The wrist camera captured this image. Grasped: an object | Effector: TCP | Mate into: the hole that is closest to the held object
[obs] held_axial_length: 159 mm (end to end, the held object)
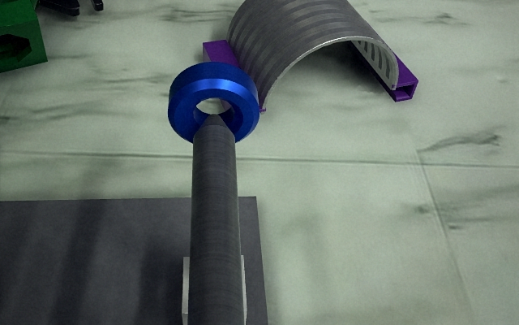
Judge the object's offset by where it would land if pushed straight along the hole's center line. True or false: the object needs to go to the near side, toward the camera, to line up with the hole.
False
